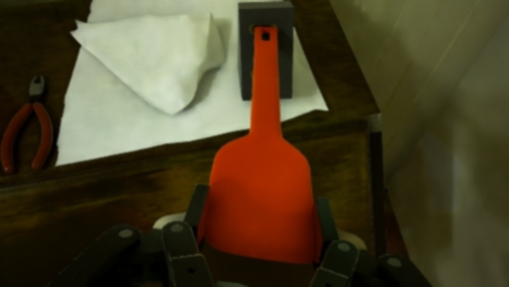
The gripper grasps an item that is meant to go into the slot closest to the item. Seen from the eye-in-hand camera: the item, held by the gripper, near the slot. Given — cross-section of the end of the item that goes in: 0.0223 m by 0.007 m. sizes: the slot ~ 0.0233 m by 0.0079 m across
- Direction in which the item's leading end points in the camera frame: [0.03, -0.63, 0.77]
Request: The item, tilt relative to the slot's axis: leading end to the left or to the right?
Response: Right
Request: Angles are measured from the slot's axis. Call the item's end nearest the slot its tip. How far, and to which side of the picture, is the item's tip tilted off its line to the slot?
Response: 5° to the right
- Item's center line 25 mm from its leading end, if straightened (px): (268, 35)
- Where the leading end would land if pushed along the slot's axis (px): (266, 28)
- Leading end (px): (266, 29)
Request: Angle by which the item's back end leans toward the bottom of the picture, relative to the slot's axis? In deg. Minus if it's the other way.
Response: 10
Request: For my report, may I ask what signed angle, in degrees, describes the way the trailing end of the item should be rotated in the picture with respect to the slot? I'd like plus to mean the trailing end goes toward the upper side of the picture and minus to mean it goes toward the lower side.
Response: +10°
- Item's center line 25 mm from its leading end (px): (266, 40)
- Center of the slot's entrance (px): (263, 29)
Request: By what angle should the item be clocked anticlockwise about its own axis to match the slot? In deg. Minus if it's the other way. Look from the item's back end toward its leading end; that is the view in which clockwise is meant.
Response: 3
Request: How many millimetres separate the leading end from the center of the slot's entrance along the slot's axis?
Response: Hard to tell from nearly end-on: probably 0 to 27 mm. A look from the side would settle it.
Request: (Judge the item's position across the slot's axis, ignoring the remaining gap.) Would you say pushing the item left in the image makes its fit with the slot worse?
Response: No
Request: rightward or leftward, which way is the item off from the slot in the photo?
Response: rightward
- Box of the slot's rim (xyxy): [251, 24, 275, 33]
